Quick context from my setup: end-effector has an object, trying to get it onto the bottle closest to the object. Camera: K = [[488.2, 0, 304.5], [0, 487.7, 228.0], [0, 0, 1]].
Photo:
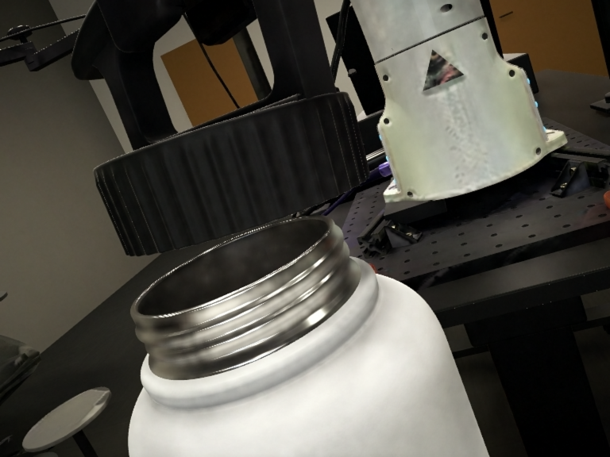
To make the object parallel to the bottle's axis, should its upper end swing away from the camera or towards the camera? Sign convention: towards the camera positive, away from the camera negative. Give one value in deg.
+2.4

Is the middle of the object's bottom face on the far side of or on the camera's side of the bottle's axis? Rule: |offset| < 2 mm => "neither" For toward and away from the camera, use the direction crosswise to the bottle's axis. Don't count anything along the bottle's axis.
Far side

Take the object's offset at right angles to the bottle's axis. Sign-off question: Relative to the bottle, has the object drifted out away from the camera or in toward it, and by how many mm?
Out away from the camera, 5.3 mm

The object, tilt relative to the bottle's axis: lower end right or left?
Left

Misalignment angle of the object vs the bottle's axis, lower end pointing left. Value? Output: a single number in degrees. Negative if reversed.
+5.5

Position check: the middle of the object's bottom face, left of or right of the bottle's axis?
Right

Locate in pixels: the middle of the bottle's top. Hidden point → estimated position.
[232, 259]

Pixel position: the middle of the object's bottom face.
[250, 210]

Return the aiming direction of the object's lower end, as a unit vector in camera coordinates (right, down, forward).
[0.29, 0.94, 0.18]

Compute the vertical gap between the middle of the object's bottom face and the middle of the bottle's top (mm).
9.2 mm

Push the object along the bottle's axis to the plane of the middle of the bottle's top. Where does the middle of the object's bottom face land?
[263, 240]
